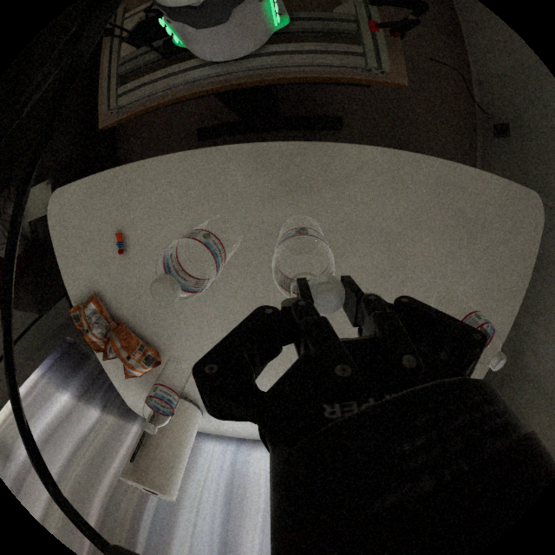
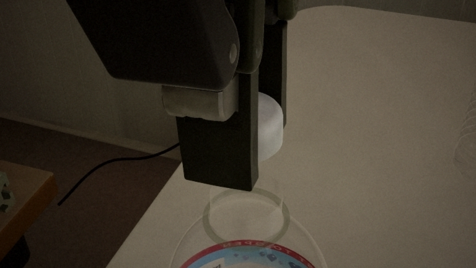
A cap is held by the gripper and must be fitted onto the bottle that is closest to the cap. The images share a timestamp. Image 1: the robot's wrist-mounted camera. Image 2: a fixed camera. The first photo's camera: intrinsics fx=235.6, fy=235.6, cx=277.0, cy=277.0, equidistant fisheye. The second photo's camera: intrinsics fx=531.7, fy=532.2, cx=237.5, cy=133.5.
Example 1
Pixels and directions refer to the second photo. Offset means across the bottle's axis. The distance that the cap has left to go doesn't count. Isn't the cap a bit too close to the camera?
No
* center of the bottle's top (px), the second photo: [246, 193]
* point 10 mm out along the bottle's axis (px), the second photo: [246, 168]
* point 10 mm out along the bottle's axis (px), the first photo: [306, 300]
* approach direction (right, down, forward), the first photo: [0.06, -0.42, 0.90]
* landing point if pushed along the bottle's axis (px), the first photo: [322, 285]
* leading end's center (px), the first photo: [324, 291]
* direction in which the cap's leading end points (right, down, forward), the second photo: [-0.01, 0.84, 0.54]
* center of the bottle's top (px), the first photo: [305, 294]
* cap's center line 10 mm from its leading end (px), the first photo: [326, 298]
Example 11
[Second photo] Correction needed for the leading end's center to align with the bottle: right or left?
right
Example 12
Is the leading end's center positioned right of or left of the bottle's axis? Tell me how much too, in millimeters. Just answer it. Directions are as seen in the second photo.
left, 2.6 mm
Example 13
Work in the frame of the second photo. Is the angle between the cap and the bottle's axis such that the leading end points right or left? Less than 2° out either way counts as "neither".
neither
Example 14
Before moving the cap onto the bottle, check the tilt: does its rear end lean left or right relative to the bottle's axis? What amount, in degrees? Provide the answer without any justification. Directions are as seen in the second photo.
right, 1°
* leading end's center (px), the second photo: [237, 139]
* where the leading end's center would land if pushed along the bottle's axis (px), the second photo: [237, 162]
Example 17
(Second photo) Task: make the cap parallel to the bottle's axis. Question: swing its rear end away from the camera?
no
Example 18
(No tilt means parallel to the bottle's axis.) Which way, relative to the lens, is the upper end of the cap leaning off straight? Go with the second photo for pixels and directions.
Away from the lens
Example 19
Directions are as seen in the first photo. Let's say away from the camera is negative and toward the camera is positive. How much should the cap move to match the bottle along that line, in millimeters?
-5.0 mm
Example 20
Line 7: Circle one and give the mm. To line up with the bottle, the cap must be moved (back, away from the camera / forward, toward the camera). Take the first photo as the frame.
Back, away from the camera, 5.0 mm
